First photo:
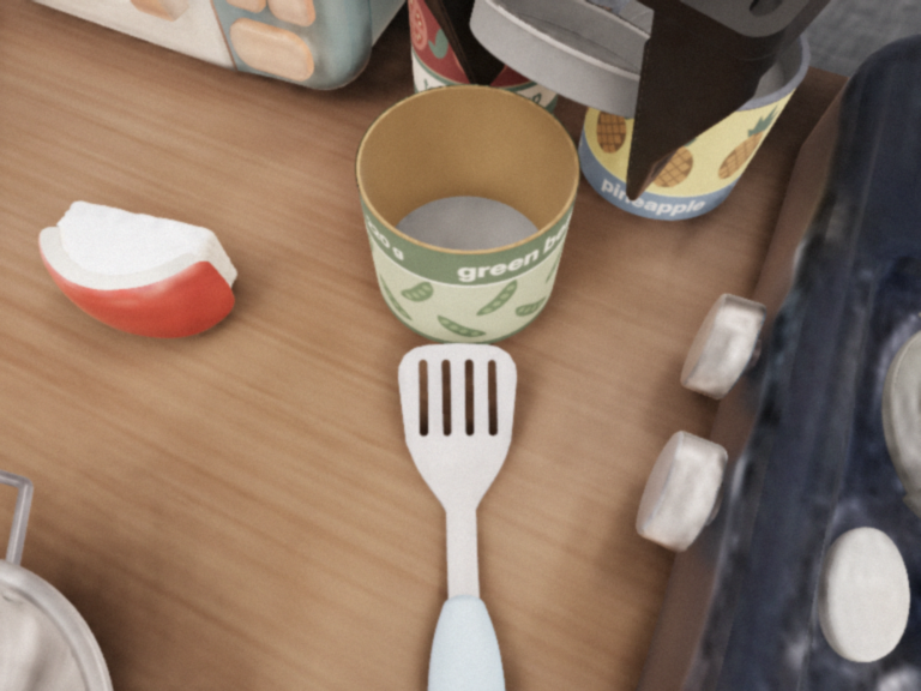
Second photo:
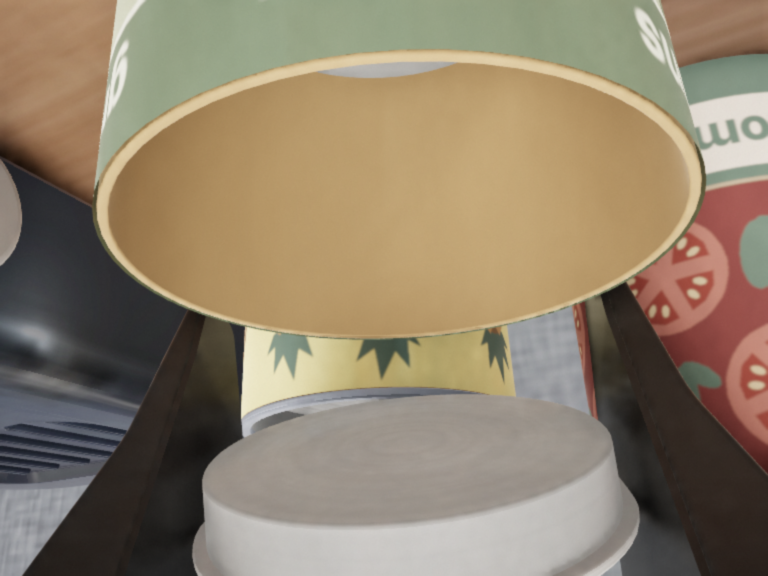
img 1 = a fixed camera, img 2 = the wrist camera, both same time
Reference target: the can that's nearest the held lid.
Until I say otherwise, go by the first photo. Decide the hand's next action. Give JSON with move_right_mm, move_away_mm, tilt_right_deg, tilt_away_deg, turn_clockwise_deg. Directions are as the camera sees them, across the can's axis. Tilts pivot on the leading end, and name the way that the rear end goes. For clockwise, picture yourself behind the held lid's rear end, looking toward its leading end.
{"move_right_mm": -24.6, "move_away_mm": -24.7, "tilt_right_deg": -16, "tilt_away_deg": -22, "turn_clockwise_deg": 0}

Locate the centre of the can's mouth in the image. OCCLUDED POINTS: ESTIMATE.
[468, 162]

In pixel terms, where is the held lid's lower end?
[569, 64]

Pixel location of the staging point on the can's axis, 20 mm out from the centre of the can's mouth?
[469, 103]

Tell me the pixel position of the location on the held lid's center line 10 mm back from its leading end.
[586, 26]

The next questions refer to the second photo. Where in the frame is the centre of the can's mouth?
[398, 248]

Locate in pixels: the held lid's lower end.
[404, 441]

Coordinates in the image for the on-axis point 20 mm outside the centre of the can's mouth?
[407, 428]

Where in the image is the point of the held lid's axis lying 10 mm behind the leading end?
[411, 507]

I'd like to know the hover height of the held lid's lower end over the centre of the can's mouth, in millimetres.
15 mm

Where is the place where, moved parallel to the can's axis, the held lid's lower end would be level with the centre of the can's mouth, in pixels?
[399, 345]

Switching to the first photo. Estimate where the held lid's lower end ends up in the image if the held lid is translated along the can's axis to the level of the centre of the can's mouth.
[560, 109]
